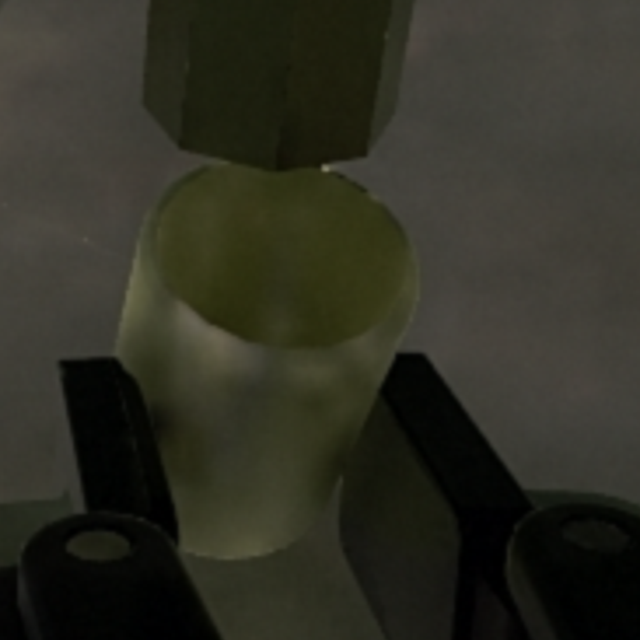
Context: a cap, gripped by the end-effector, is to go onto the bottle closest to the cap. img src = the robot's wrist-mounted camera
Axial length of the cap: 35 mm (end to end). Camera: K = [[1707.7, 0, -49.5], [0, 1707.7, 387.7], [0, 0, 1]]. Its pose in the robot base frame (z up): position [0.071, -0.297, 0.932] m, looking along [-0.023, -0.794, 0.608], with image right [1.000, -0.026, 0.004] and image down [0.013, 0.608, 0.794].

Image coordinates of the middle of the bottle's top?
(267, 109)
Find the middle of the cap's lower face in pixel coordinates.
(281, 249)
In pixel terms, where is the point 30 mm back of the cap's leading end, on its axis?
(228, 440)
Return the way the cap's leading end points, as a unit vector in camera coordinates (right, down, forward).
[0.03, -0.59, -0.81]
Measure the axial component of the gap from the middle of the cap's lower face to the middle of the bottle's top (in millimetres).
14 mm
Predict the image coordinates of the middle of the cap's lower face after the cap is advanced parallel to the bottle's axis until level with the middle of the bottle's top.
(300, 111)
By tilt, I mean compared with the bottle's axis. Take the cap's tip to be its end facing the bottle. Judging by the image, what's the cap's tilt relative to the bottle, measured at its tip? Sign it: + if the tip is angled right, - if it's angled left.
5°
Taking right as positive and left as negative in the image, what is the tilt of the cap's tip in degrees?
5°
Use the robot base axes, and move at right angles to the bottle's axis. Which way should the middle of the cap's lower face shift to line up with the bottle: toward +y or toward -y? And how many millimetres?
0 mm
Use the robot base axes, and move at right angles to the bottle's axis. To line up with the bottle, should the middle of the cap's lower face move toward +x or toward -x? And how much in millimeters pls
-x, 3 mm
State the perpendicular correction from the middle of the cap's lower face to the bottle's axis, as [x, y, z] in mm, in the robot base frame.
[-2.7, -0.4, 0.0]
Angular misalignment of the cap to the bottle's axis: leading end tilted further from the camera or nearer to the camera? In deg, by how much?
nearer, 16 deg
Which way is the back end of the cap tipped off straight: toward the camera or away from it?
The back end is tipped away from the camera.
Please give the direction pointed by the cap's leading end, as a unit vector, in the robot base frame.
[0.04, 0.28, -0.96]
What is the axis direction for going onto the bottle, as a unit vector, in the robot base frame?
[0.00, 0.00, -1.00]
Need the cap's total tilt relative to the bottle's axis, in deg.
17 deg
